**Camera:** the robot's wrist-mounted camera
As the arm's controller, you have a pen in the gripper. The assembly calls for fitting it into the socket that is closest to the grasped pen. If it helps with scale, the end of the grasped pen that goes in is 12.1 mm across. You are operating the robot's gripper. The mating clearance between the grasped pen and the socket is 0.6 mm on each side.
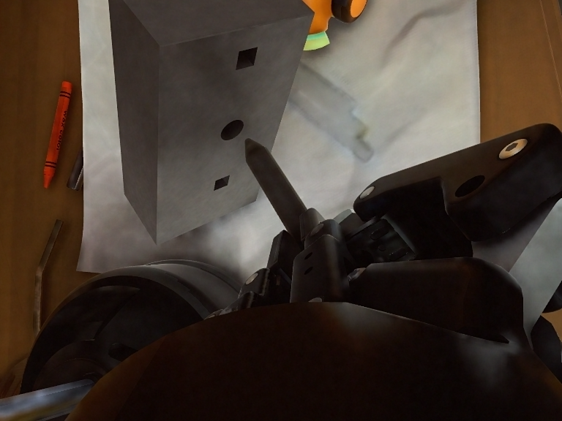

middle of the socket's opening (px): (232, 130)
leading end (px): (247, 140)
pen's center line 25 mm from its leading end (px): (268, 174)
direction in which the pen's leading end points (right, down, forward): [-0.43, -0.71, 0.56]
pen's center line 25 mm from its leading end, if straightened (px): (276, 176)
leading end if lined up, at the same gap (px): (241, 142)
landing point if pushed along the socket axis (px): (237, 128)
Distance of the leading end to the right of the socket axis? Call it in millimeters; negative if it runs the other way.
2.7
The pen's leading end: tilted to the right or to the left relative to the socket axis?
right
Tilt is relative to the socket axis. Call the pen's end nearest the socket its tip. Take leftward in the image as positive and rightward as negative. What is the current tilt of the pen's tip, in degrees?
-5.2°
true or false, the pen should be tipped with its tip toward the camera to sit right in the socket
true
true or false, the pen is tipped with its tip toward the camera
false
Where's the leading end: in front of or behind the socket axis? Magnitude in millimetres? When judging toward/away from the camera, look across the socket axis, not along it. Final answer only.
2.0 mm behind
